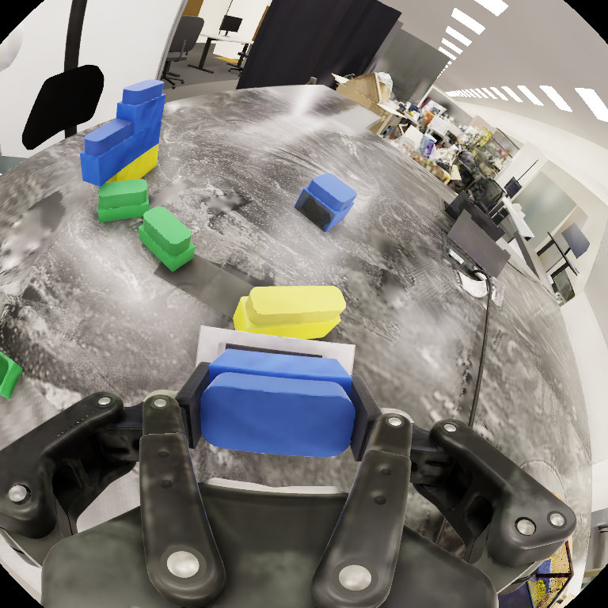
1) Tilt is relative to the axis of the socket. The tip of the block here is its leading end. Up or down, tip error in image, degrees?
Up 9.0°

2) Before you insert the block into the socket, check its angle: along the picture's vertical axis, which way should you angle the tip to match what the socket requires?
Down

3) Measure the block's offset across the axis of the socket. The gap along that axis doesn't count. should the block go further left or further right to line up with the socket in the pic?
further left

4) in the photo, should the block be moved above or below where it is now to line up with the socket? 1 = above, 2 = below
1

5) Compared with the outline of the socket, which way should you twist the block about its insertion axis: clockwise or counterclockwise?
Twist it clockwise.
